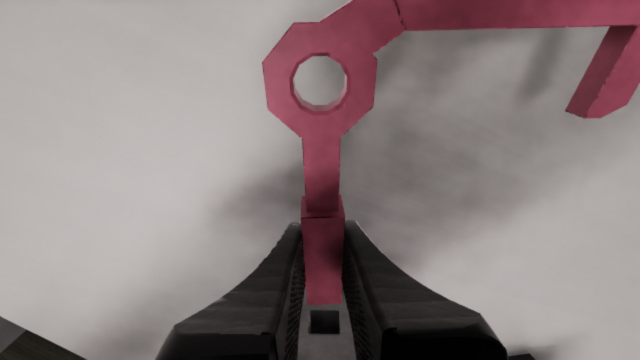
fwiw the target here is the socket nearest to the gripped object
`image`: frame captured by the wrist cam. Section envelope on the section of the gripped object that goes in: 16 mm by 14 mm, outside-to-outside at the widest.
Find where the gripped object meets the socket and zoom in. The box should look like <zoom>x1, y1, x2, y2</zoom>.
<zoom>150, 80, 430, 360</zoom>
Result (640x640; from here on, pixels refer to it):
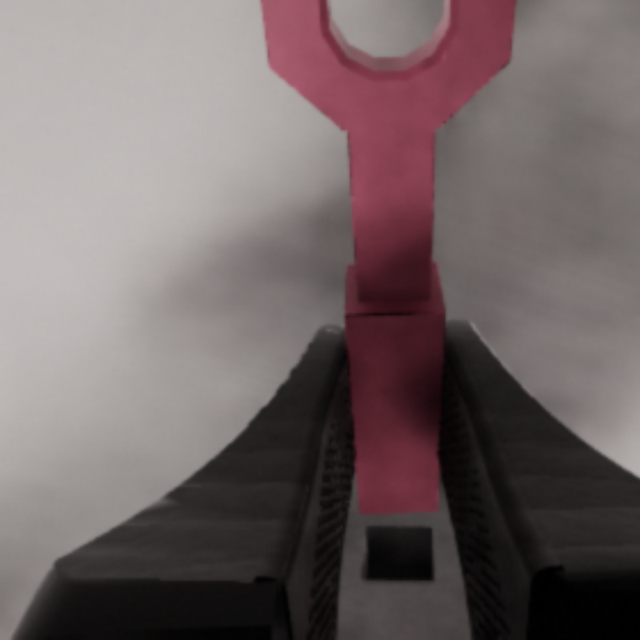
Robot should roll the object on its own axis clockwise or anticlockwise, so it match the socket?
clockwise
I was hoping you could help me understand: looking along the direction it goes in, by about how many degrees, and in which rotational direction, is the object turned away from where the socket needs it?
3° counterclockwise
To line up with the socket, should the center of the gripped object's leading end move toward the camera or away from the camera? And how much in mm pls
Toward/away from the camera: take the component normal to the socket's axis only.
7.5 mm away
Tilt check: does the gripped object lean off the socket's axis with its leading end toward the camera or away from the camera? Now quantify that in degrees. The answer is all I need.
9 degrees away
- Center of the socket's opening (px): (398, 552)
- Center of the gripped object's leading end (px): (397, 483)
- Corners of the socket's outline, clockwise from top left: (365, 526), (432, 526), (433, 580), (360, 579)
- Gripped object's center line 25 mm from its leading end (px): (395, 400)
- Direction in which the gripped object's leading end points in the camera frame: [0.02, 0.85, 0.53]
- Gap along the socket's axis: 29.7 mm
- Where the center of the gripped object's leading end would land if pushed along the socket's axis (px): (400, 580)
